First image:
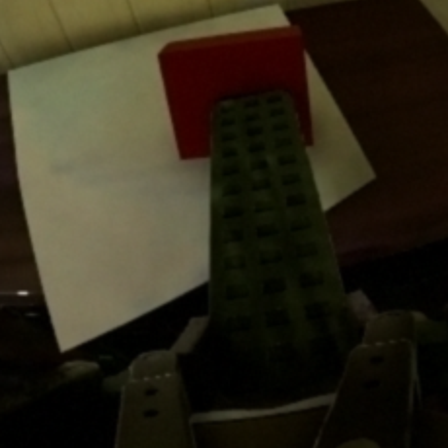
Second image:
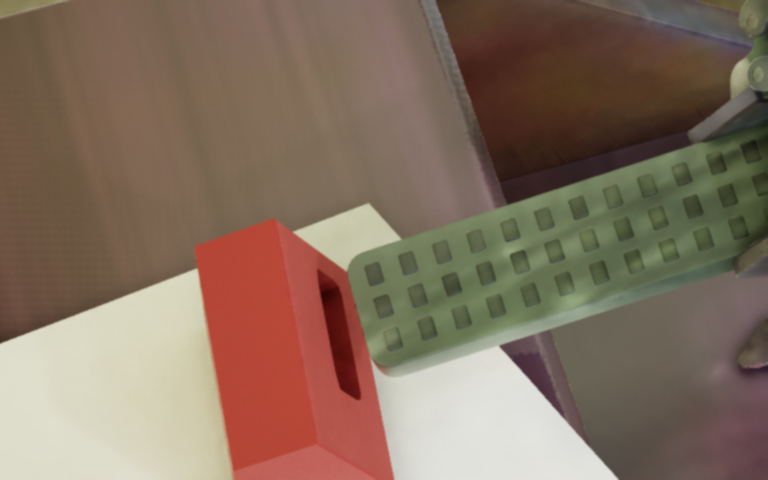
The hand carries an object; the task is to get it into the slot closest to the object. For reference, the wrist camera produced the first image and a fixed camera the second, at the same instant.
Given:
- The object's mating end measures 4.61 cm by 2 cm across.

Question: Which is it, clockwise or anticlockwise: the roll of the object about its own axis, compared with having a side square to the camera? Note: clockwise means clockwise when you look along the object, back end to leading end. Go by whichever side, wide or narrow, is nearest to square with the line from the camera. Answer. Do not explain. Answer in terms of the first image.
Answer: anticlockwise

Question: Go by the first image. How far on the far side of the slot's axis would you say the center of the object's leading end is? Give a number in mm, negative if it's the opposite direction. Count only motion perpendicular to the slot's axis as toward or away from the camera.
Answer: -6.2

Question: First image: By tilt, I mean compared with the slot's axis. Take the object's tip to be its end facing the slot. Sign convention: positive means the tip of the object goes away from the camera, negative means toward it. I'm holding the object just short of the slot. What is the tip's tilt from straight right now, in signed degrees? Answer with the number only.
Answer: -11

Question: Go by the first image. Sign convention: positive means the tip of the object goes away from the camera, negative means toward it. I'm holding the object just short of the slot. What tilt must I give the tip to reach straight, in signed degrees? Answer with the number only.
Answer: 11

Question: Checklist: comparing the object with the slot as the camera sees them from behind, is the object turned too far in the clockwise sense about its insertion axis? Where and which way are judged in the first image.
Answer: No

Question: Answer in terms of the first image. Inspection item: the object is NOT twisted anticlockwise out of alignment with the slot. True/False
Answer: False

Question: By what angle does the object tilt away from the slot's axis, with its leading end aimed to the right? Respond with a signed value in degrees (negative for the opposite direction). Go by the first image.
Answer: -6
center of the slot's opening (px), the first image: (255, 109)
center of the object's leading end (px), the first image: (252, 107)
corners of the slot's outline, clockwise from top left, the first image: (213, 97), (292, 87), (296, 121), (219, 130)
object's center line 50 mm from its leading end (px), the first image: (259, 162)
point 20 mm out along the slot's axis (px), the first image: (254, 122)
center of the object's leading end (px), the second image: (361, 321)
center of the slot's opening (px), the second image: (339, 335)
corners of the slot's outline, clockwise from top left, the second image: (315, 266), (339, 284), (363, 403), (338, 388)
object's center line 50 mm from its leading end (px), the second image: (492, 279)
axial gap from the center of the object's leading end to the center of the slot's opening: 12.0 mm
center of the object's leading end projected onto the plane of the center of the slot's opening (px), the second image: (332, 331)
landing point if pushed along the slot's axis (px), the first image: (253, 100)

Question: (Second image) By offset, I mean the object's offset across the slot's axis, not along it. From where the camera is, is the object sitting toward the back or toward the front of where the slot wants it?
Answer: front
